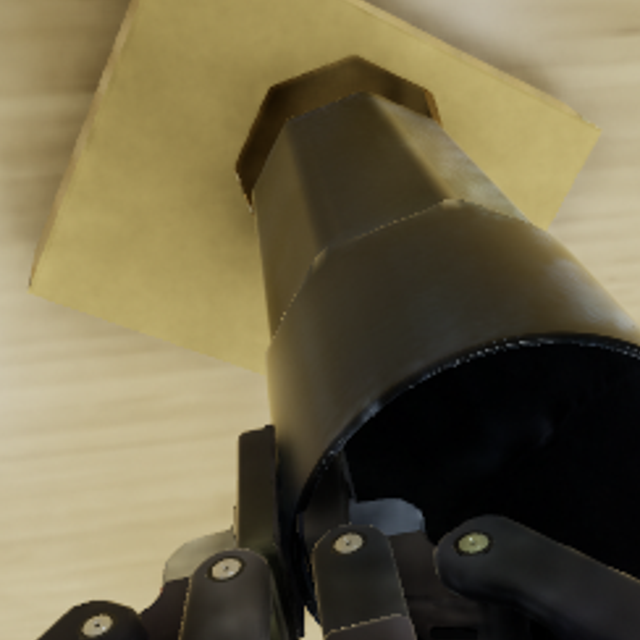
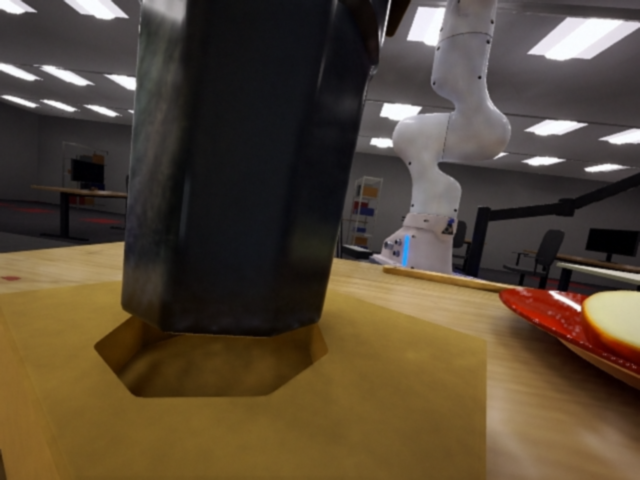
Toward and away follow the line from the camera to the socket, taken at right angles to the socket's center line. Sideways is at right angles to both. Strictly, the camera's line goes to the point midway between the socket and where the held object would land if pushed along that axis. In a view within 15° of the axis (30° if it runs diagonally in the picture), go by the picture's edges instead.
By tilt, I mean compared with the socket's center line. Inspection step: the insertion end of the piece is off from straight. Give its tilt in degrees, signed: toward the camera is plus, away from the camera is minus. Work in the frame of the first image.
8°
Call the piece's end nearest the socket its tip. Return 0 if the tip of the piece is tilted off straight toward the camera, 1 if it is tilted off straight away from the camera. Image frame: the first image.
0
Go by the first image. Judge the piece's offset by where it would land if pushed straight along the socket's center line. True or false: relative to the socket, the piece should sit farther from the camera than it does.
False
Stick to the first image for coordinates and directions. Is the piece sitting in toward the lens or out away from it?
out
